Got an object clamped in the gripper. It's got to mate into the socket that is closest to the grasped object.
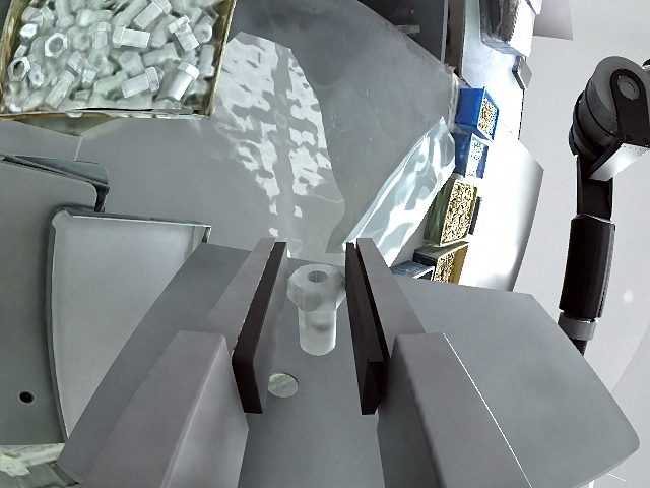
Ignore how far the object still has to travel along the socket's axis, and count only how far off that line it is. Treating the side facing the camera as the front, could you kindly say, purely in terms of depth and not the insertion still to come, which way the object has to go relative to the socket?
Toward the front
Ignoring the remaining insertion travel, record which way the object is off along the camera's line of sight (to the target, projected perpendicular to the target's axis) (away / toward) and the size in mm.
Away, 3.1 mm
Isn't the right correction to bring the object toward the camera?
Yes
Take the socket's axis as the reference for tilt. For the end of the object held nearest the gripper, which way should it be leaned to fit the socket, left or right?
right
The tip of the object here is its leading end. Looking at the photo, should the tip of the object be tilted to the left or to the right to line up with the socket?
To the left.
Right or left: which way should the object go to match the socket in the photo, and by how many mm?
Left, 8.7 mm
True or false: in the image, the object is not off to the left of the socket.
True
